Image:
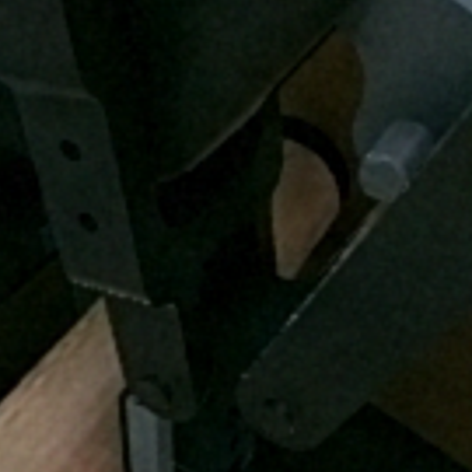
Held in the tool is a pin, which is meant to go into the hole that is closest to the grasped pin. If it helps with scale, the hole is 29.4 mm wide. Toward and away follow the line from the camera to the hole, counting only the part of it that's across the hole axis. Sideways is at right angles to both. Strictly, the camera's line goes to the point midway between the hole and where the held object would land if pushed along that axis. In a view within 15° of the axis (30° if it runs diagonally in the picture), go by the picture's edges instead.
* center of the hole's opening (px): (293, 170)
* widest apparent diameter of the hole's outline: 123 px
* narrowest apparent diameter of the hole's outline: 92 px
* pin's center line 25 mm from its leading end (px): (237, 246)
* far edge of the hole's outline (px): (263, 202)
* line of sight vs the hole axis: 41°
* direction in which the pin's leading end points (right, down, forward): [0.48, -0.55, 0.69]
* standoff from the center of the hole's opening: 1.5 mm
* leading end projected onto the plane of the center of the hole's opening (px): (292, 180)

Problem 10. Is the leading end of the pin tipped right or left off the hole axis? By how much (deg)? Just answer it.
3° left

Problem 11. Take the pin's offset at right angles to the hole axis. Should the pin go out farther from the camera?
No

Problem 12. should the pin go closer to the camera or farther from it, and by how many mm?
closer to the camera, 2.6 mm

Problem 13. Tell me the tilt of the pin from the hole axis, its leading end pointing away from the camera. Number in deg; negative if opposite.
-3
